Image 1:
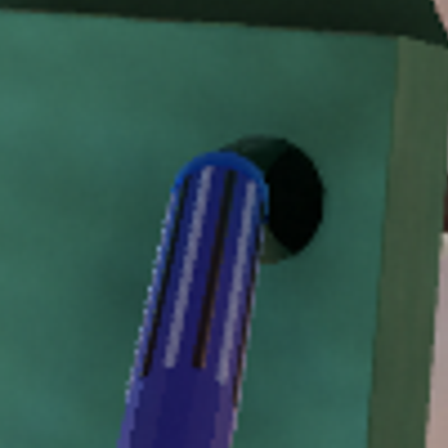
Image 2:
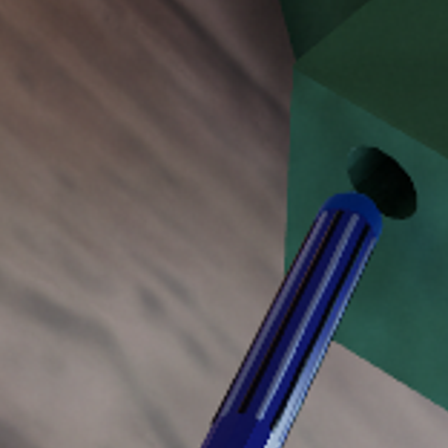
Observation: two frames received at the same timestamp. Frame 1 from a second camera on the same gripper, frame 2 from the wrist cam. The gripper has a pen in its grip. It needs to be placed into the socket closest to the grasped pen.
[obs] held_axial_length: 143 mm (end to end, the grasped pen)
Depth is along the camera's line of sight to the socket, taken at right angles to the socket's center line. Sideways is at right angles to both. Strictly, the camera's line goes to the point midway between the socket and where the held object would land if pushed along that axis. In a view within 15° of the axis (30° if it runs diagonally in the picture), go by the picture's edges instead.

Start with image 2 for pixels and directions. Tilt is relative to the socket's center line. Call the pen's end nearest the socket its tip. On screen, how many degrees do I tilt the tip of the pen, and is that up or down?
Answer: 13°, down
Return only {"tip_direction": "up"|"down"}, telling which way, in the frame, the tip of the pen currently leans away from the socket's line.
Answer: {"tip_direction": "up"}
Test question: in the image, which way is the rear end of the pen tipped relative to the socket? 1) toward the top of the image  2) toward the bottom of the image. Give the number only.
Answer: 2
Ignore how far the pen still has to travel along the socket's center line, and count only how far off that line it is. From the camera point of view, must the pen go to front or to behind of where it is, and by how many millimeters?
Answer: To front, 2.2 mm
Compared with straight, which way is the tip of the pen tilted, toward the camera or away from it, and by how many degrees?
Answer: Away from the camera, 19°
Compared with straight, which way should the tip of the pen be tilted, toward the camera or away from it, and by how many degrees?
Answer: Toward the camera, 19°
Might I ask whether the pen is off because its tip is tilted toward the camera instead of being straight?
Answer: No
